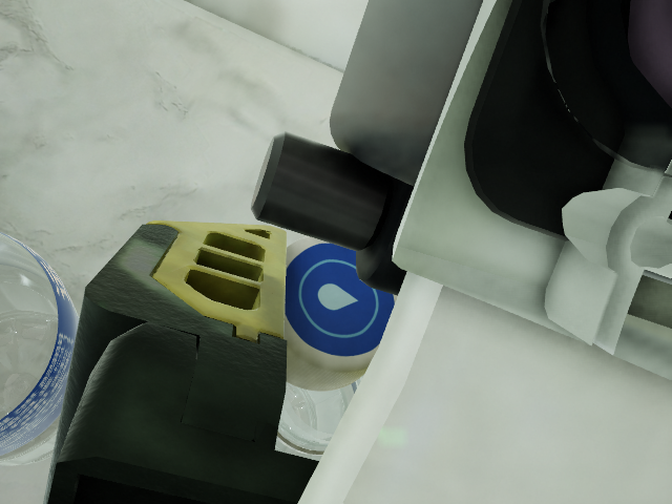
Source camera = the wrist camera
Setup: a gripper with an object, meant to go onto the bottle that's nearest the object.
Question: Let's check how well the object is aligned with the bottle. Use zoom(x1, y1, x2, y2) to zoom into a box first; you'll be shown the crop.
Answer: zoom(110, 144, 470, 504)
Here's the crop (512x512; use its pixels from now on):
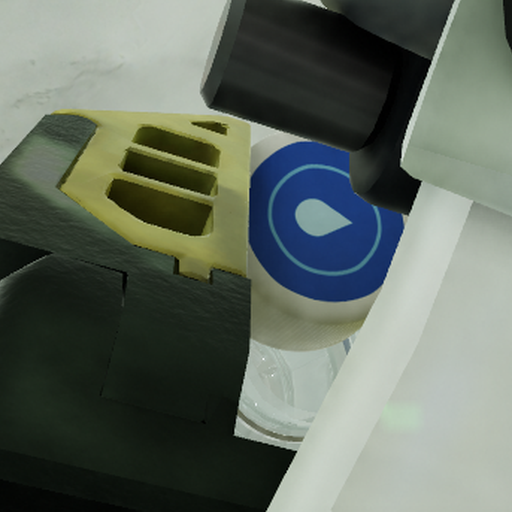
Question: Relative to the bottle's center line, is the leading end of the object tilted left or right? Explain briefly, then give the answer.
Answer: Leading end at (292, 254)
10 mm back along its center line: (313, 231)
If it were straight, that would be at (307, 239)
The difference has a component of 5.9 px right
At about 6.62 px/mm, that's 5.9 / 6.62 = 0.9 mm
Its back end leans asin(0.9 / 10) = 5° that way, so its leading end points left
Answer: left
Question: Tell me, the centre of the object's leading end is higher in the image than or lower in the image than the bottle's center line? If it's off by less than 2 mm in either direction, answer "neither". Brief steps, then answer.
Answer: Leading end at (292, 254), bottle at (320, 337)
Gap along the axis ≈ 3.6 mm
Pushed straight on, it lands at (287, 259)
Its miss has a component of 77.0 px up in the image
Scale that way ≈ 6.29 px/mm
Offset = 77.0 / 6.29 = 12.2 mm
Answer: higher
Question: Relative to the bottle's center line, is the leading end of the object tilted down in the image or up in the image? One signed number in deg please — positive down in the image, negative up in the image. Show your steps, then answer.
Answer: Leading end at (292, 254)
10 mm back along its center line: (313, 231)
If it were straight, that would be at (307, 239)
The difference has a component of 8.3 px up in the image
At about 6.64 px/mm, that's 8.3 / 6.64 = 1.3 mm
Its back end leans asin(1.3 / 10) = 7° that way, so its leading end points down in the image
Answer: 7
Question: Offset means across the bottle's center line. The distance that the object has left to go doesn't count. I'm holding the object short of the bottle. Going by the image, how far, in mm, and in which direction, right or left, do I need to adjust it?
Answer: 5.5 mm, right
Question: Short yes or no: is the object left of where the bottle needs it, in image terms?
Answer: Yes
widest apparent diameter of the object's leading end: 198 px
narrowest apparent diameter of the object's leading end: 177 px
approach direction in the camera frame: [-0.25, 0.32, 0.91]
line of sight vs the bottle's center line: 17°
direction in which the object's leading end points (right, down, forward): [-0.34, 0.42, 0.84]
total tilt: 9°
